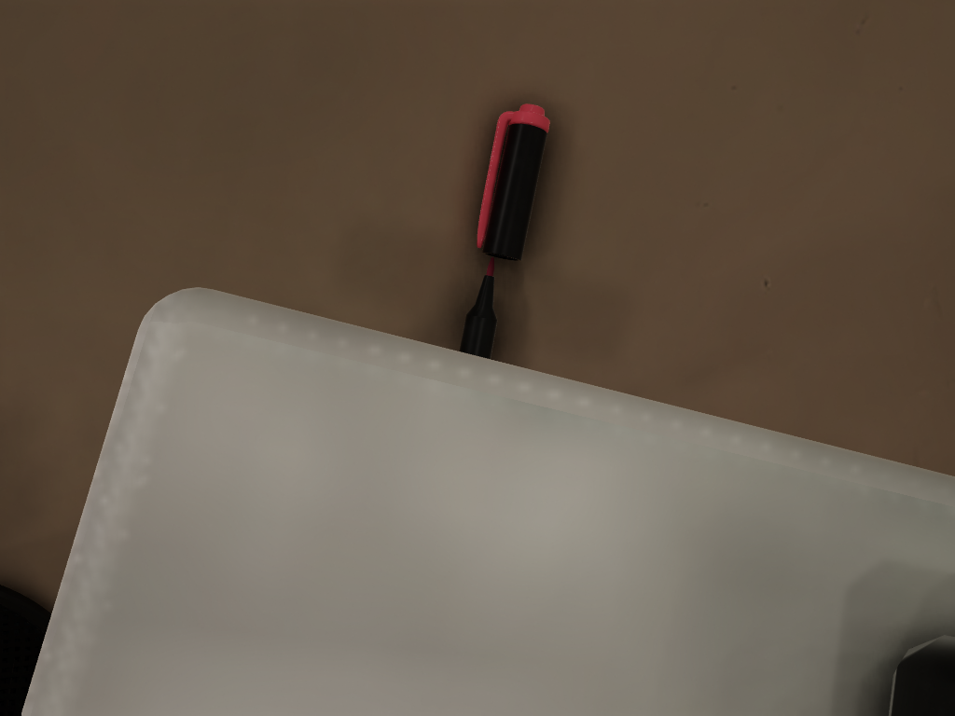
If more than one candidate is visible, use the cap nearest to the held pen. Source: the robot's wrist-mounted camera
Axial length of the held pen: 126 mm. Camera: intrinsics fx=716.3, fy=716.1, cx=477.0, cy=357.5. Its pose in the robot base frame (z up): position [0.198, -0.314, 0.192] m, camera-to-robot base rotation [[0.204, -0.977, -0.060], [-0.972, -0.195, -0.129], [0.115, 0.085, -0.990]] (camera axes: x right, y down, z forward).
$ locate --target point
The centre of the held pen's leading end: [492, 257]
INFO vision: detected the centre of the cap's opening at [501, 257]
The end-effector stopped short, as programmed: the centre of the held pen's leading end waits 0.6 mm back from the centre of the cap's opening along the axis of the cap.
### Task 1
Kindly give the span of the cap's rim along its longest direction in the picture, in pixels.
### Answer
33

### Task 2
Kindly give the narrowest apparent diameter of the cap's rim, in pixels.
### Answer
3

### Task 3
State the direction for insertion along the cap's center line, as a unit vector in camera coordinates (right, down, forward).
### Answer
[0.20, -0.98, -0.06]

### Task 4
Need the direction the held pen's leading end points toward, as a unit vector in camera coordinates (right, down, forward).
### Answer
[0.18, -0.98, -0.05]

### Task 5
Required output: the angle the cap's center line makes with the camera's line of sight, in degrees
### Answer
85

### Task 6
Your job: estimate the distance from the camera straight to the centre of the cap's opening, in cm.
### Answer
18.8 cm

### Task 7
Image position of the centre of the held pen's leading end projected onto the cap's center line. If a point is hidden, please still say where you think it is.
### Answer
[501, 259]

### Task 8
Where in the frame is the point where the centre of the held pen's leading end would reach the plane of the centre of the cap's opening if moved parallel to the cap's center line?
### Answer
[493, 254]

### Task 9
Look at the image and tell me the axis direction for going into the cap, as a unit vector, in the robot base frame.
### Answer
[1.00, 0.00, 0.00]

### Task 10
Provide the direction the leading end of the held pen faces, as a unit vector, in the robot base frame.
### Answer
[1.00, 0.02, -0.01]

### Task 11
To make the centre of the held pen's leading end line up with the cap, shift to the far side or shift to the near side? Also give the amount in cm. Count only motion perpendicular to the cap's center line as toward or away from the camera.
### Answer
Unclear from this view: probably between 0.40 cm to the near side and 0.90 cm to the far side. A closer look or another angle would help.

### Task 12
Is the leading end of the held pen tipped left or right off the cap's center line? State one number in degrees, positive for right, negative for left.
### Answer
-1

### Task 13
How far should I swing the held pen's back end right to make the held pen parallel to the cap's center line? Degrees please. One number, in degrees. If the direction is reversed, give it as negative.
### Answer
-1

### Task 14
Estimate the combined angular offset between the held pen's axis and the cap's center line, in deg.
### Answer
1
